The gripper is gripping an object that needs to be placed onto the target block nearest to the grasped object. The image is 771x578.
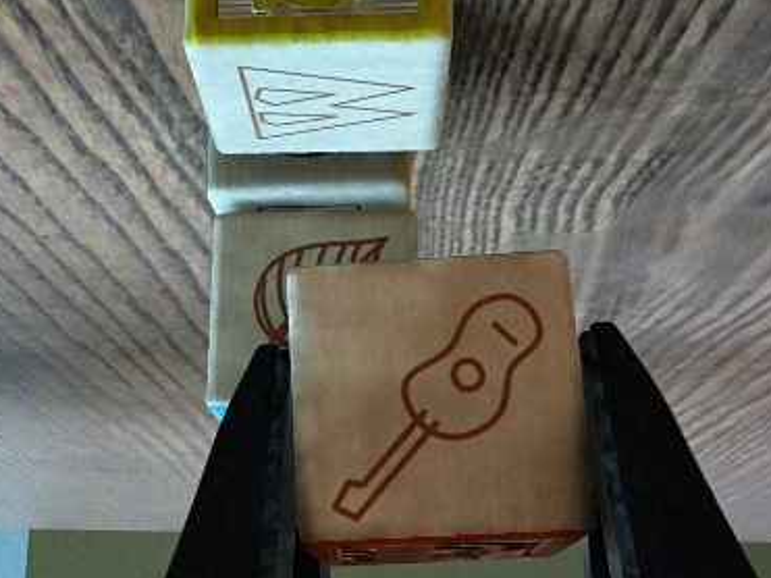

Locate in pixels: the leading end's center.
(421, 294)
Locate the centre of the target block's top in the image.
(322, 105)
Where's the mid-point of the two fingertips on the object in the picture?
(430, 378)
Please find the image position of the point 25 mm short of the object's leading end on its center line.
(437, 508)
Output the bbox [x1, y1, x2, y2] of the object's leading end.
[285, 245, 569, 335]
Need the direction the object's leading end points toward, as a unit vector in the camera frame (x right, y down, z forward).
[-0.03, -0.96, 0.28]
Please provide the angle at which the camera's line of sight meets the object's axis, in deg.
73°
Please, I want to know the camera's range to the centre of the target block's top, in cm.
15.0 cm
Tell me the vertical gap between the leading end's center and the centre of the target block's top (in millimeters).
23.0 mm
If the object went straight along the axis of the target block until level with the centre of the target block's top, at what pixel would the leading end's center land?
(419, 115)
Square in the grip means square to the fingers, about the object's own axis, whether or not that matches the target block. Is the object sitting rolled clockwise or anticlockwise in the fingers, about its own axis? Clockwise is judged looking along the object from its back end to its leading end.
clockwise
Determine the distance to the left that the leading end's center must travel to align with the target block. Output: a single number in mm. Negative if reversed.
11.8
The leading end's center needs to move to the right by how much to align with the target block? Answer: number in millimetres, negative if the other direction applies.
-11.8
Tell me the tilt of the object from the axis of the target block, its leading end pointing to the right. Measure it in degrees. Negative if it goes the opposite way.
-4
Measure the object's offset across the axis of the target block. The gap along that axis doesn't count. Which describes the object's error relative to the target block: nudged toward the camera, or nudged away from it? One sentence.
It's nudged away from the camera.
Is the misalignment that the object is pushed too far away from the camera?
Yes
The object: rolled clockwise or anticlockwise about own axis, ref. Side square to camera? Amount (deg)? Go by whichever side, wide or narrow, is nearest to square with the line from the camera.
clockwise, 3°
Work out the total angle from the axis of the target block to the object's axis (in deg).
4°
